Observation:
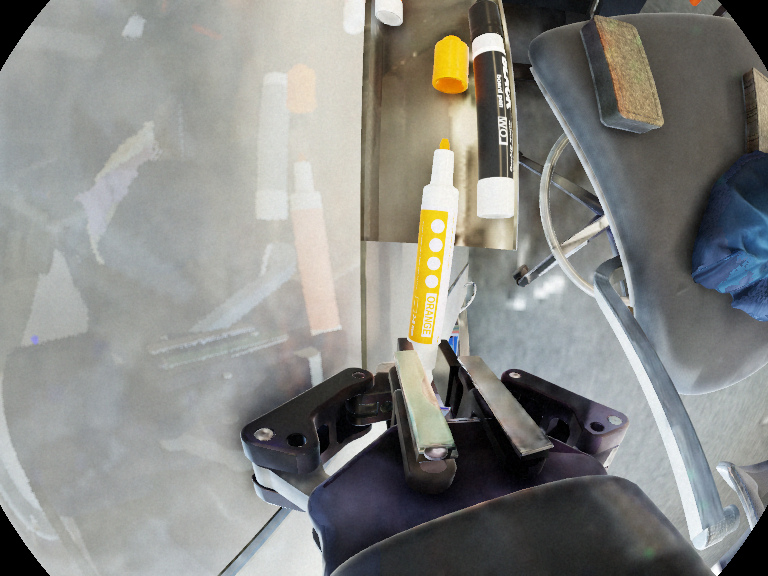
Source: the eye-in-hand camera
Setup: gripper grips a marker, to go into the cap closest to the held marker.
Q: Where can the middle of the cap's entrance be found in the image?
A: (450, 85)
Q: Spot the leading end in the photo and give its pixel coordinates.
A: (445, 138)
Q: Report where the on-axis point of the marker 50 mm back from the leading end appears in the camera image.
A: (436, 241)
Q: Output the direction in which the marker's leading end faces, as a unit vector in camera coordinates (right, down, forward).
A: [0.08, -0.97, -0.23]
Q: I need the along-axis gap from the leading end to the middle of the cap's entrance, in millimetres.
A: 31 mm
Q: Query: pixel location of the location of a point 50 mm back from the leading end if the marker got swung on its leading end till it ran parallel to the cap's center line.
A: (435, 241)
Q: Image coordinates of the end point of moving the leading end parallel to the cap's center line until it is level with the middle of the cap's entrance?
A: (448, 85)
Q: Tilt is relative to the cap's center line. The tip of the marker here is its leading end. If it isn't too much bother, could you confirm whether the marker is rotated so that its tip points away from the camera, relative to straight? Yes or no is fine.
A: No
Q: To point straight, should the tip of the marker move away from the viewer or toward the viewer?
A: away
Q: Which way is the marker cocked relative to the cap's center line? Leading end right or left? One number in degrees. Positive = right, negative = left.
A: 0
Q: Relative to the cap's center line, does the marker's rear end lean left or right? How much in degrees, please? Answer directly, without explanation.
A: 0°
